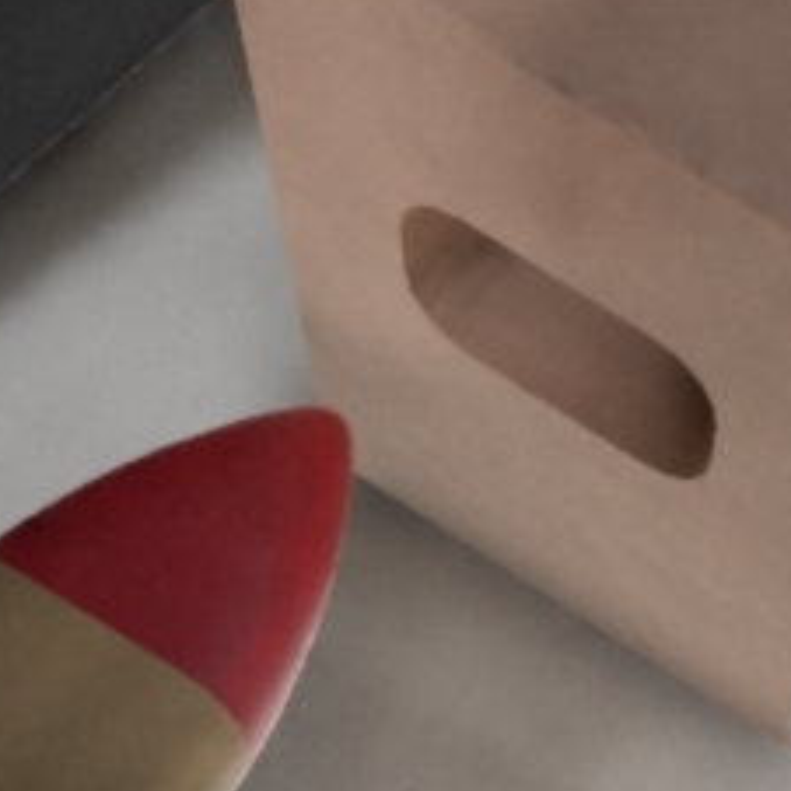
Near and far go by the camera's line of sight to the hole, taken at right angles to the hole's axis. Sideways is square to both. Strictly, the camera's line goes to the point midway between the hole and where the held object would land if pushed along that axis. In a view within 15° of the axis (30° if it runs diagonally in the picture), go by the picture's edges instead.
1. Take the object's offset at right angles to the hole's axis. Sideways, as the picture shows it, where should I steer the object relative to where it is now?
Further right
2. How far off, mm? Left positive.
9 mm
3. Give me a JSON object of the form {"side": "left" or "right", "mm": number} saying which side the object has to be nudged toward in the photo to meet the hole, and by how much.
{"side": "right", "mm": 9}
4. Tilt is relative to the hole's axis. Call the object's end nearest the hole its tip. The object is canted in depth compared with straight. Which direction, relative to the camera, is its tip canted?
Away from the camera
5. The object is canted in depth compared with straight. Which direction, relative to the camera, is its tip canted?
Away from the camera
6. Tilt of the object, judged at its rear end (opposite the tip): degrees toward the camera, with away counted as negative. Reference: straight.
5°
